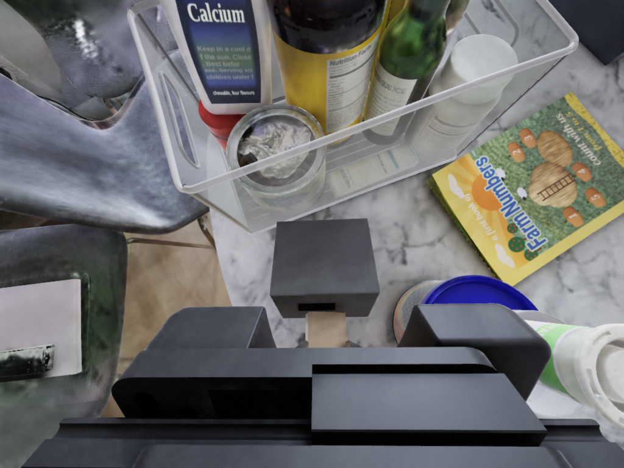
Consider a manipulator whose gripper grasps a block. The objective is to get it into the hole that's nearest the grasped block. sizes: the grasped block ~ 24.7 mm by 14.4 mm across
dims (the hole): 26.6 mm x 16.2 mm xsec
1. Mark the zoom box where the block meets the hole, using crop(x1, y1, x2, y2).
crop(260, 250, 370, 360)
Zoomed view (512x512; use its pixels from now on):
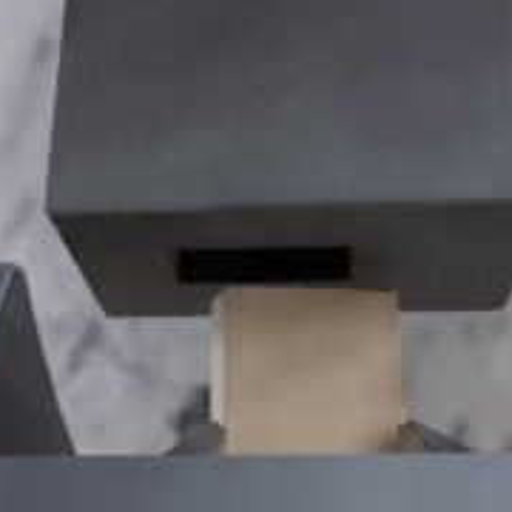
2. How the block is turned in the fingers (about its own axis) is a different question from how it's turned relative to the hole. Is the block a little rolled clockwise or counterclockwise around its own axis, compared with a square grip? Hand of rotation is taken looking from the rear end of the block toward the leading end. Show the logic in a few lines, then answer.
Across its leading end, its midline runs from [217, 293] to [384, 296]
Square in the fingers, that would run from [216, 296] to [387, 294]
So it's rolled about 10° clockwise
Final answer: Clockwise
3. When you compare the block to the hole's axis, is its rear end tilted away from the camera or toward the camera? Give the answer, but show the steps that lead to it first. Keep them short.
If it were straight, the block would be seen about 74° from end-on
It's seen about 82° from end-on
Its rear end leans 82 - 74 = 8° away from the camera, so its leading end points toward the camera
Final answer: Away
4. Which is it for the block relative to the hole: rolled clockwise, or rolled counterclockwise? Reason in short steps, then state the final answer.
Across its leading end, its midline runs from [217, 293] to [384, 296]
Matched to the hole, that would run from [216, 296] to [387, 293]
So it's rolled about 12° clockwise
Final answer: Clockwise
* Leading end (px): [302, 295]
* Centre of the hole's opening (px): [261, 266]
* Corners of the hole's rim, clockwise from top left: [165, 250], [353, 246], [350, 280], [177, 284]
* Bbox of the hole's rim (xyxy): [165, 246, 353, 284]
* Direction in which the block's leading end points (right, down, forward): [-0.01, -0.90, 0.44]
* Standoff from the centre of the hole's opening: 4.2 mm
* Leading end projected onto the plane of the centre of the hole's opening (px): [301, 266]
